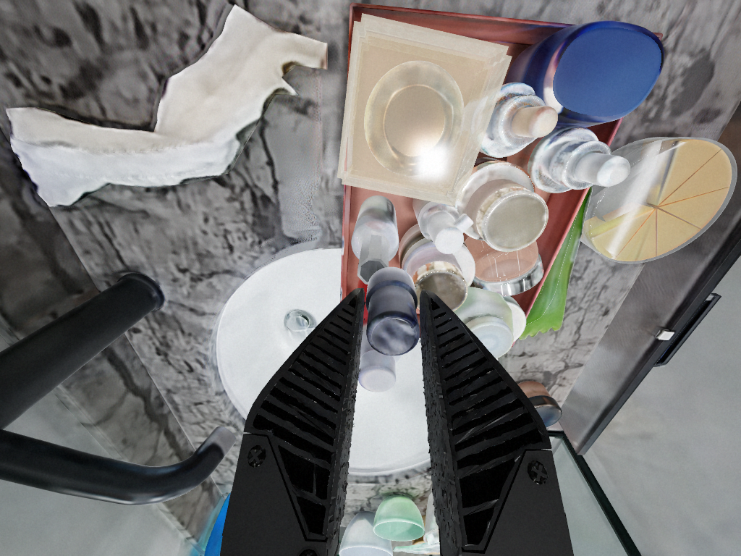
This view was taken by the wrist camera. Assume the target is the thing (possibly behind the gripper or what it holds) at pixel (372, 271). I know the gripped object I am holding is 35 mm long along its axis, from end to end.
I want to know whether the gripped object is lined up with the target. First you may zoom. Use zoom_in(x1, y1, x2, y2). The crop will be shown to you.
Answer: zoom_in(320, 230, 460, 370)
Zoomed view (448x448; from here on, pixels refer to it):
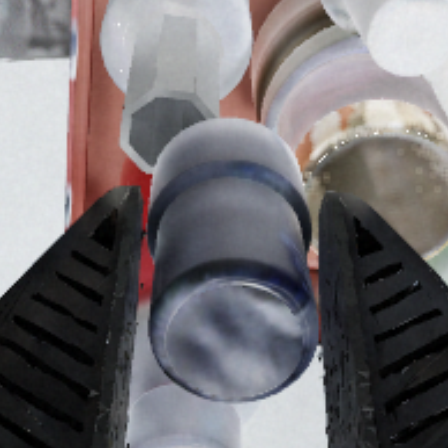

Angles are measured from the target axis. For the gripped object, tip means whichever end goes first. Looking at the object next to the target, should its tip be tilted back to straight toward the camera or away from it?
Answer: Its tip should be tilted back toward the camera.

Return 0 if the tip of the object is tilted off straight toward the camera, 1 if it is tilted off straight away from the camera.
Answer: 1

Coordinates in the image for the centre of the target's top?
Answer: (168, 133)

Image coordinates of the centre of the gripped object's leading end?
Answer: (226, 186)

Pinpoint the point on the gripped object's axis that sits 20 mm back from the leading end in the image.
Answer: (230, 263)

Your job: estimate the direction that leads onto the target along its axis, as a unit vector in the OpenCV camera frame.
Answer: [0.05, -0.50, 0.86]

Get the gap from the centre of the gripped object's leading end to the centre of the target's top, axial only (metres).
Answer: 0.0153

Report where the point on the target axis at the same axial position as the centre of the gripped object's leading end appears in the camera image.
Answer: (164, 186)

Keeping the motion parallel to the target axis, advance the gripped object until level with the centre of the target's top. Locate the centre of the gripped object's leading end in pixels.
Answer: (224, 134)
